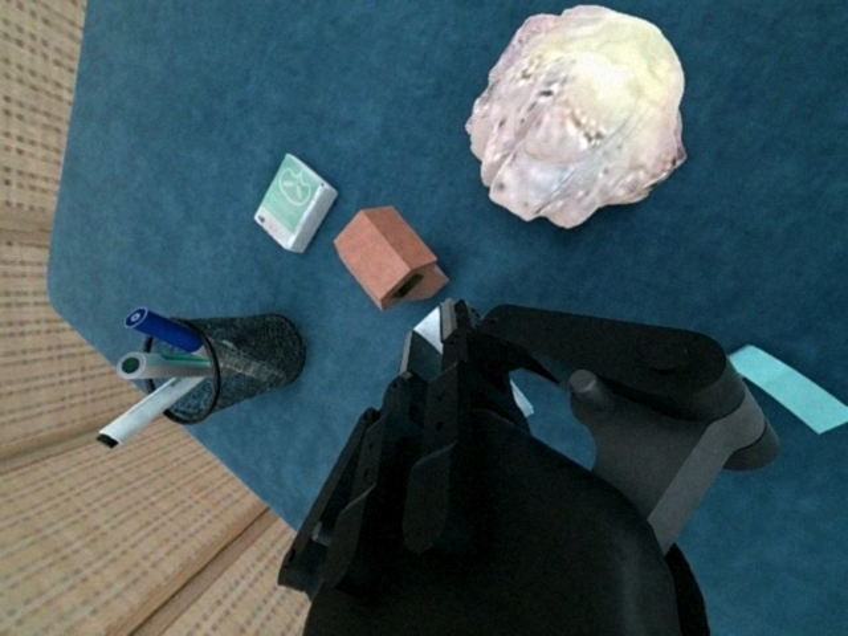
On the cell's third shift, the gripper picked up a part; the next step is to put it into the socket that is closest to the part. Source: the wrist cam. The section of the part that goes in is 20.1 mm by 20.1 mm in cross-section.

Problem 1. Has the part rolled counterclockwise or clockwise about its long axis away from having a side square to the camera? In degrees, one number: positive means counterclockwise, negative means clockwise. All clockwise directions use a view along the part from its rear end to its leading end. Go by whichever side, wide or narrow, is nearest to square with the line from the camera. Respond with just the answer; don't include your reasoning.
20
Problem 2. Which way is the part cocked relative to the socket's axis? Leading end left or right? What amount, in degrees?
0°
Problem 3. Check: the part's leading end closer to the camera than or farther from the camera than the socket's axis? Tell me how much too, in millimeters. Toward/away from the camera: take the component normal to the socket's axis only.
Unclear from this view: probably between 19 mm closer and 6 mm closer. A closer look or another angle would help.
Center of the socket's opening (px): (408, 286)
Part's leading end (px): (430, 312)
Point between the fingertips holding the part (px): (440, 333)
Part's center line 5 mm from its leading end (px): (435, 319)
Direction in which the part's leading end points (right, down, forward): [-0.63, -0.77, 0.13]
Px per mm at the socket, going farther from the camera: 0.4
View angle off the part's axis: 83°
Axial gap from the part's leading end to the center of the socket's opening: 22 mm
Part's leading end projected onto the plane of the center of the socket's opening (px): (406, 283)
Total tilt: 0°
